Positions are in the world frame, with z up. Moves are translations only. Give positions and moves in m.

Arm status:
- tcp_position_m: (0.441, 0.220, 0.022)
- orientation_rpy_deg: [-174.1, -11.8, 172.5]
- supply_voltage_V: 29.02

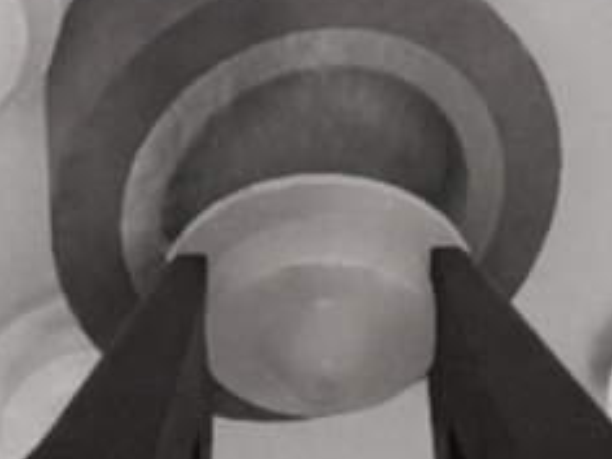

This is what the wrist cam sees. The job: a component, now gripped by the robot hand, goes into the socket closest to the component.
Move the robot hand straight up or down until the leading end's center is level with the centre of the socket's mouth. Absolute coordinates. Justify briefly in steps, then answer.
Now at (0.441, 0.220, 0.022)
Move by (0.000, 0.000, -0.008)
x: 0.441 + 0.000 = 0.441
y: 0.220 + 0.000 = 0.220
z: 0.022 - 0.008 = 0.014
Answer: (0.441, 0.220, 0.014)
